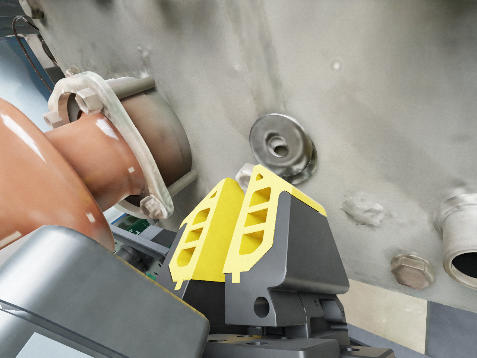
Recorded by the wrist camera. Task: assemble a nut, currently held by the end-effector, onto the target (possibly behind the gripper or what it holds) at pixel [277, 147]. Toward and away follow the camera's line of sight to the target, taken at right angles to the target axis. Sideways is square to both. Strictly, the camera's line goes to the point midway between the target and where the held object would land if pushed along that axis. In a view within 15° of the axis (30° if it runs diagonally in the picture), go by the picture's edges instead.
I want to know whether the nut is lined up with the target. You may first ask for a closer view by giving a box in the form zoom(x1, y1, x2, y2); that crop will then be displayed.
zoom(200, 90, 340, 230)
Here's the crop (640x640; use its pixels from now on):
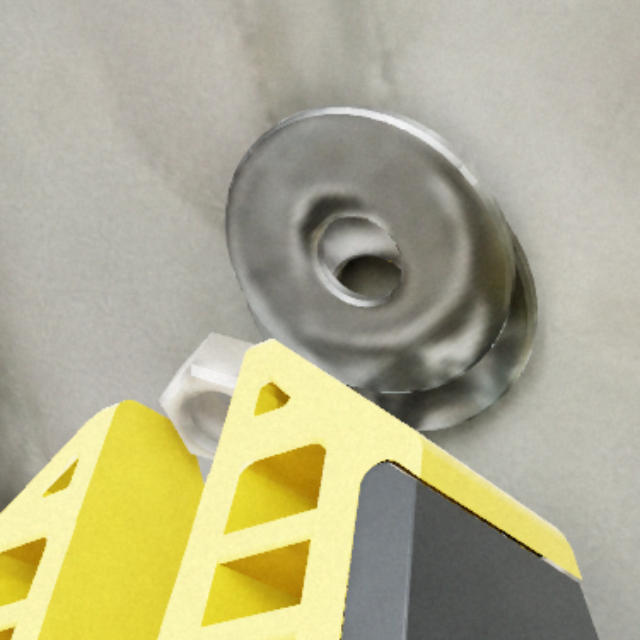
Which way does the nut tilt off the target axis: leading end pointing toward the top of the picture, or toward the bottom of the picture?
Up
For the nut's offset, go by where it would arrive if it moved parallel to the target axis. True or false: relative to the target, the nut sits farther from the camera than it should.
True
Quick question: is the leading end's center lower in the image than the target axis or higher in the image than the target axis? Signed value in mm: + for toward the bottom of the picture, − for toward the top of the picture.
1.1
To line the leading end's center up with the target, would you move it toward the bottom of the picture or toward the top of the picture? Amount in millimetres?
Up, 1.1 mm
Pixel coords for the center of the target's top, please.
[356, 261]
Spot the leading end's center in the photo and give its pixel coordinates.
[242, 386]
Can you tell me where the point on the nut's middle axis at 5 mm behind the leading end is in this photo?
[227, 410]
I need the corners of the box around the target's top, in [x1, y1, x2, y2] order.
[224, 109, 510, 394]
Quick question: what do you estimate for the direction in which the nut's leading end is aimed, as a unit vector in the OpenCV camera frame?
[0.40, -0.63, 0.67]
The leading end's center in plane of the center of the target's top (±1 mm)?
No
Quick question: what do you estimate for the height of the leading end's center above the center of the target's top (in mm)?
25.8 mm
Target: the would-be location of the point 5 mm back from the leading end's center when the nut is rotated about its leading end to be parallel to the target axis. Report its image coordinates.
[221, 406]
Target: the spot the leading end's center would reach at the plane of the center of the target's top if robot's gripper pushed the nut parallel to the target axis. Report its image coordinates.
[333, 295]
